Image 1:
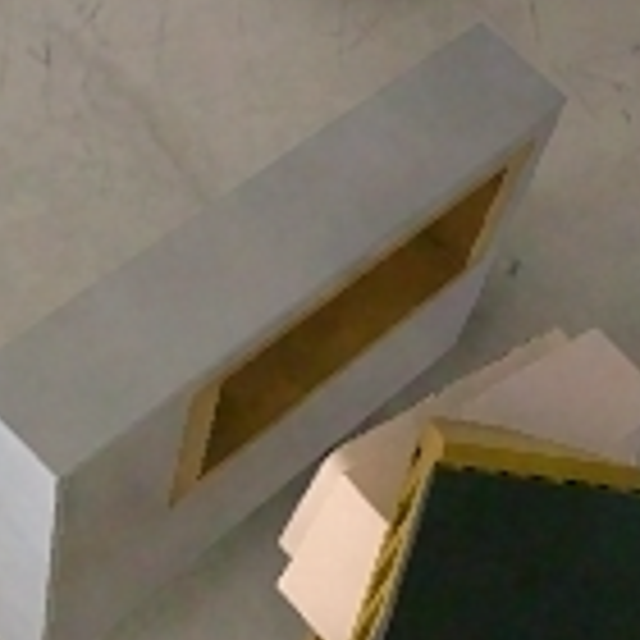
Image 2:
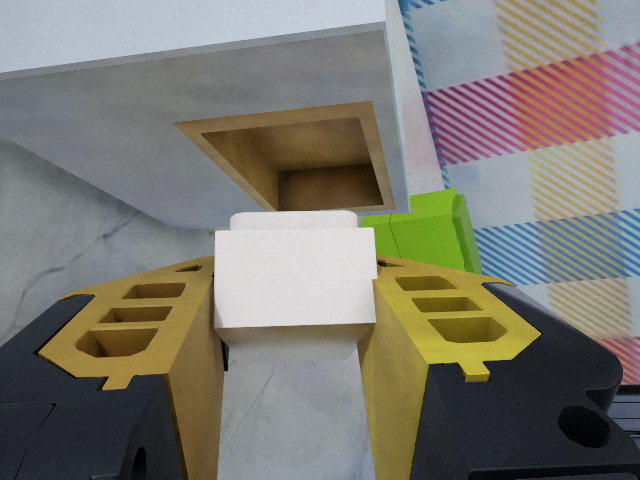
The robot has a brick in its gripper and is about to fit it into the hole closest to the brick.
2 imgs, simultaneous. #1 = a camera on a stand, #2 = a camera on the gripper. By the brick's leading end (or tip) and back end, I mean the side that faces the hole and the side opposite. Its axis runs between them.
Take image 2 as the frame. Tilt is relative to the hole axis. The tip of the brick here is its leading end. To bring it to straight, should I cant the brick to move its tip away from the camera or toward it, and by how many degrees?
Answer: Tip toward the camera, 5°

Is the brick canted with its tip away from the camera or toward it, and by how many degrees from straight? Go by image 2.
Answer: Tip away from the camera, 5°

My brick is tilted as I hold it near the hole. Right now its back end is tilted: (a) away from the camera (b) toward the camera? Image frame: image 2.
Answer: b

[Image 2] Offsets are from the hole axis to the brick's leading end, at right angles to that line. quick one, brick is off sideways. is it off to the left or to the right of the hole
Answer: to the left

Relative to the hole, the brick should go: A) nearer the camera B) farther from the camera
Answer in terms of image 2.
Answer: B

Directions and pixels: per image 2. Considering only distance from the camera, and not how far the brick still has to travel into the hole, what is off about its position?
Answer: It is too close to the camera
